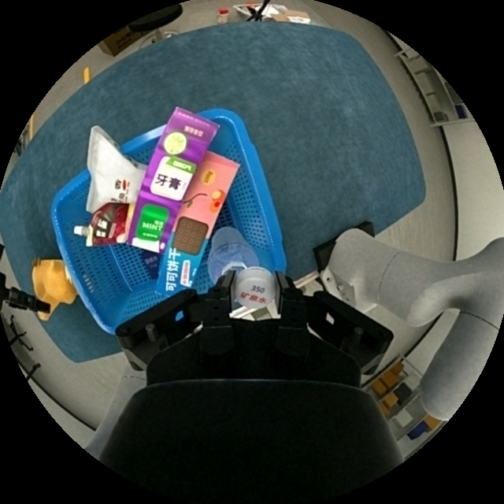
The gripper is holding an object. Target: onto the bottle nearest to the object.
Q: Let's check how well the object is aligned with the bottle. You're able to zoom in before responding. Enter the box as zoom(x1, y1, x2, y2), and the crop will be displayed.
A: zoom(220, 240, 330, 350)
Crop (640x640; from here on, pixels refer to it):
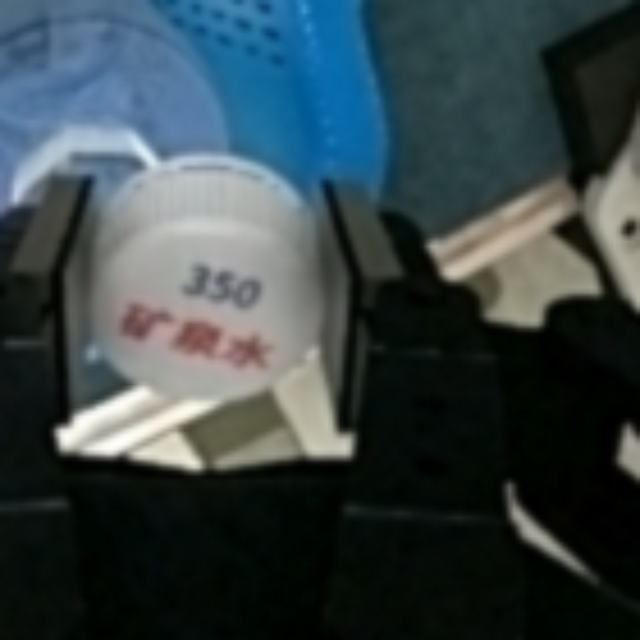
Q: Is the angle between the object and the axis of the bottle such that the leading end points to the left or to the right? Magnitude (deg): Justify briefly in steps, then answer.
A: Leading end at (206, 248)
10 mm back along its center line: (206, 290)
If it were straight, that would be at (220, 278)
The difference has a component of 17.4 px to the left
At about 7.13 px/mm, that's 17.4 / 7.13 = 2.4 mm
Its back end leans asin(2.4 / 10) = 14° that way, so its leading end points to the right
So: right, 14°
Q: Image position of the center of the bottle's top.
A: (99, 230)
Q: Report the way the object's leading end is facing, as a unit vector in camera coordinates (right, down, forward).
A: [0.01, -0.44, 0.90]
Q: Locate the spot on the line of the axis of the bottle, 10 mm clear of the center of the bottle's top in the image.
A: (106, 257)
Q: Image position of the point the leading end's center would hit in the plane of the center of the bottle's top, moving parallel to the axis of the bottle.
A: (191, 219)
